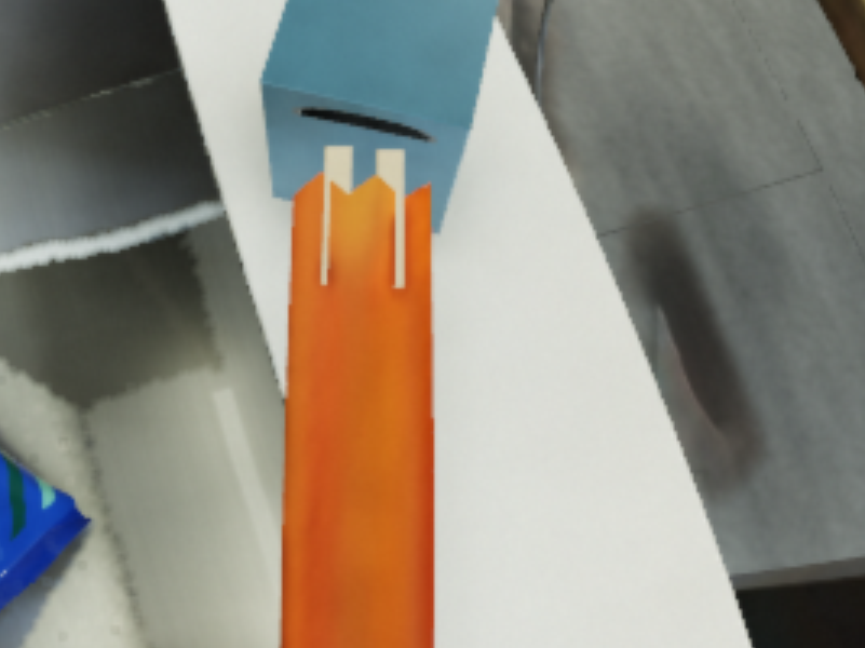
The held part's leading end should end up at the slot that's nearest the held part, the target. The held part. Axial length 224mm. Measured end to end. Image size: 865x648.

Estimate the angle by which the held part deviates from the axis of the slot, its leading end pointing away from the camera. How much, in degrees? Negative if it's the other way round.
2

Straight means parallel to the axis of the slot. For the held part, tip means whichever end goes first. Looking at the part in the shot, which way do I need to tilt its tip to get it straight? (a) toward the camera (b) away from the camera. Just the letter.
a

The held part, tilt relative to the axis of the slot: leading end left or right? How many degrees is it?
Left, 12 degrees

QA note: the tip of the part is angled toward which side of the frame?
Left

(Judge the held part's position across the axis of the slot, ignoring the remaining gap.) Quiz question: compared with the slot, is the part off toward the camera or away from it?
Toward it

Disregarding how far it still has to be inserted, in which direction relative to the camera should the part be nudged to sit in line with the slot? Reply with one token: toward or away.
away

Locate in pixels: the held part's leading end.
(364, 150)

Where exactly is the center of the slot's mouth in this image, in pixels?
(364, 121)

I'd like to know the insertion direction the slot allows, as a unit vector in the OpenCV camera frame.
[0.23, -0.93, 0.29]

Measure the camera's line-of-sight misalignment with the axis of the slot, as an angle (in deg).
62 degrees

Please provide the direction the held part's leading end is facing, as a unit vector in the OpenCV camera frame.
[0.02, -0.95, 0.30]

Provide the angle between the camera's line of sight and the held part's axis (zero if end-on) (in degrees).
62 degrees

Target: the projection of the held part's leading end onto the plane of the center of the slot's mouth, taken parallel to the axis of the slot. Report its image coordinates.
(376, 102)

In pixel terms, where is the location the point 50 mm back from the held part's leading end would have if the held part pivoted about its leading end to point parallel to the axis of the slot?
(298, 402)

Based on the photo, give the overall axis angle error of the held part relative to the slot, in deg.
13 degrees

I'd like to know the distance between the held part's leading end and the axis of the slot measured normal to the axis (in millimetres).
9 mm
